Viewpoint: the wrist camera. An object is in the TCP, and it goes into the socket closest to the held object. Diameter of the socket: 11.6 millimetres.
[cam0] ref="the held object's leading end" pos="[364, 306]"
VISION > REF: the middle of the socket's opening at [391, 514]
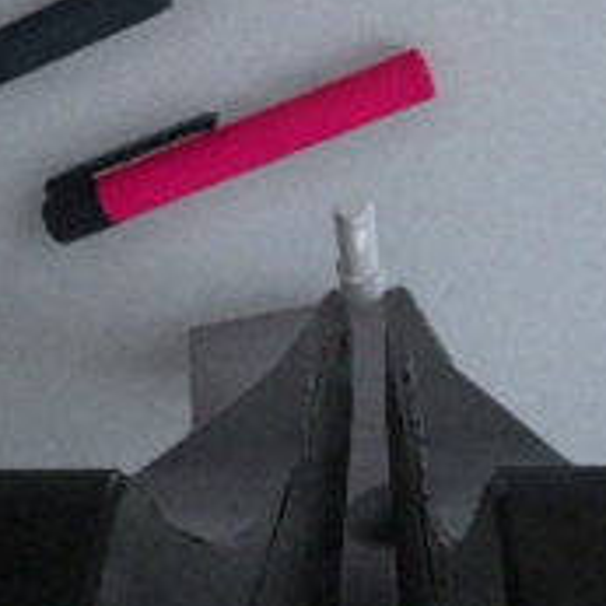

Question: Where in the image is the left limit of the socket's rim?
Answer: [351, 520]
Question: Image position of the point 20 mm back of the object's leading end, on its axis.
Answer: [353, 216]
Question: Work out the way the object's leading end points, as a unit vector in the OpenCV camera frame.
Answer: [0.06, 0.70, 0.71]
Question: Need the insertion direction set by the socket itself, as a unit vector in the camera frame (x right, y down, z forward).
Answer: [0.11, 0.93, 0.34]
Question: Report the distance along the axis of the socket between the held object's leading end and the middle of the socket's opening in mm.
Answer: 29.6 mm
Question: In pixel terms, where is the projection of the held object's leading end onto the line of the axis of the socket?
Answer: [367, 336]
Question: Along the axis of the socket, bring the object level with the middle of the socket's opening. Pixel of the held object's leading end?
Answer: [387, 477]
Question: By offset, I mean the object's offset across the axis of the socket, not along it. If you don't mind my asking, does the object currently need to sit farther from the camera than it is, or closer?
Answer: closer
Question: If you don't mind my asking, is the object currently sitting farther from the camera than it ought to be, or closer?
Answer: farther
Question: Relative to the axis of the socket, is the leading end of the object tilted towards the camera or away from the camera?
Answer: Away
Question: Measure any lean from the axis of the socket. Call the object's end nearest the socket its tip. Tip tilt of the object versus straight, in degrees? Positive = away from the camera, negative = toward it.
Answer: +26°
